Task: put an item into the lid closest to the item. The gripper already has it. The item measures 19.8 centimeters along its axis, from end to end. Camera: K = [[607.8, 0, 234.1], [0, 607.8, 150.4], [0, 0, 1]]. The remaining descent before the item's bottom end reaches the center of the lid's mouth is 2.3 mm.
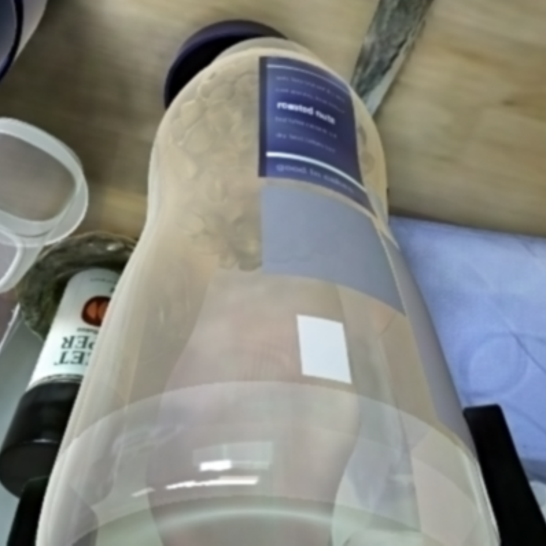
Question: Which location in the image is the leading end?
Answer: [266, 102]
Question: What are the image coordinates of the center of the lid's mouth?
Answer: [237, 102]
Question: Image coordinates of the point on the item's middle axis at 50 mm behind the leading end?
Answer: [267, 162]
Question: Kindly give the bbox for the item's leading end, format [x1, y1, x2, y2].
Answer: [197, 37, 335, 161]
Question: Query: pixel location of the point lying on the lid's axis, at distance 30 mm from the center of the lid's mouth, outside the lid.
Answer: [234, 134]
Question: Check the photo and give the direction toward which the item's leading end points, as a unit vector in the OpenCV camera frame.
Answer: [0.04, -0.51, 0.86]
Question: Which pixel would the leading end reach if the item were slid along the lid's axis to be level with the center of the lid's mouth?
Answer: [266, 100]
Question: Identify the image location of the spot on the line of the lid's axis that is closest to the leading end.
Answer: [236, 104]
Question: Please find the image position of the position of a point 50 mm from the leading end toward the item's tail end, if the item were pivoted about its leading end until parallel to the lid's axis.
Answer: [266, 162]
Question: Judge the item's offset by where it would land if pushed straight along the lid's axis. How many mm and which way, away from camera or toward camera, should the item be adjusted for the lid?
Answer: 1.3 mm away from the camera.
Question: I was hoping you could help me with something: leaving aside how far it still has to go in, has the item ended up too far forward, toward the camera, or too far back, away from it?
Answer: forward
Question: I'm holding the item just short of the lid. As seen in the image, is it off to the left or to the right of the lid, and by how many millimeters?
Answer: To the right, 13.1 mm
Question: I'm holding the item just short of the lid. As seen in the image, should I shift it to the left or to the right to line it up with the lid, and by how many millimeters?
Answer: To the left, 13.1 mm
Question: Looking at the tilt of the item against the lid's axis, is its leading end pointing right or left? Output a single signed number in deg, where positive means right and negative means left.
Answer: 0
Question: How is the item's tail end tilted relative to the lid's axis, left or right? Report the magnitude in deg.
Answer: 0°
